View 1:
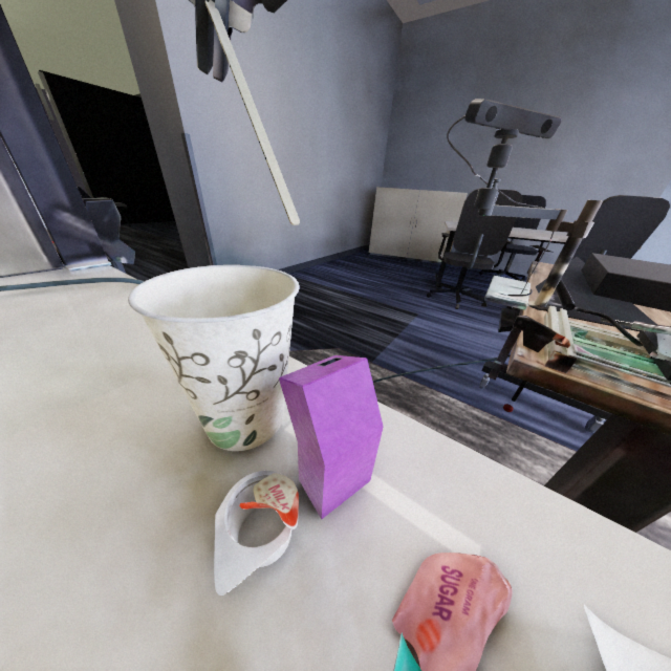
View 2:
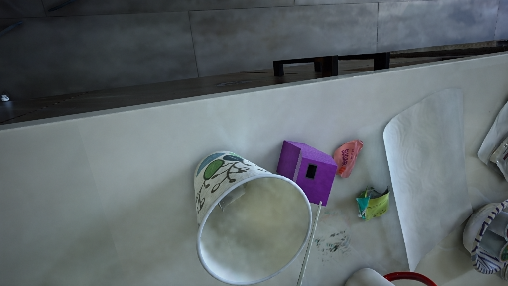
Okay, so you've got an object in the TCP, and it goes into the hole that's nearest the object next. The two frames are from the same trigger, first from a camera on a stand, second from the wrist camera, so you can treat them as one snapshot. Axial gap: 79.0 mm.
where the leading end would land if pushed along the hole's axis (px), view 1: (331, 360)
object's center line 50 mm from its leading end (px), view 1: (263, 141)
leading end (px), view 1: (296, 224)
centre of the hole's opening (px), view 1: (330, 361)
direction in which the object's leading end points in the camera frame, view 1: [0.36, 0.93, -0.03]
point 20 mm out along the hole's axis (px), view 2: (312, 178)
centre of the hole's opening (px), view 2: (311, 171)
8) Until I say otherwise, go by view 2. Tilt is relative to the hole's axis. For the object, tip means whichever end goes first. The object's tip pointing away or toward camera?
away
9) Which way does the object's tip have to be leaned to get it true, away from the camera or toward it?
Toward
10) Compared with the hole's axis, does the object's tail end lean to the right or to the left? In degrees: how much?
left, 10°
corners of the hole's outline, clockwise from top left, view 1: (318, 364), (335, 358), (341, 358), (324, 365)
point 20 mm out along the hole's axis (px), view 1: (321, 328)
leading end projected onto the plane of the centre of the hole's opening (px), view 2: (311, 169)
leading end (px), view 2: (320, 204)
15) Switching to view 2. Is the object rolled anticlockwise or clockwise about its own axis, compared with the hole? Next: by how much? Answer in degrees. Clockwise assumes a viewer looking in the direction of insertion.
Hard to tell from this view: somewhere between 5° clockwise and 31° anticlockwise. I'd look again from closer, or from another side.
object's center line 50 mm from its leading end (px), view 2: (309, 245)
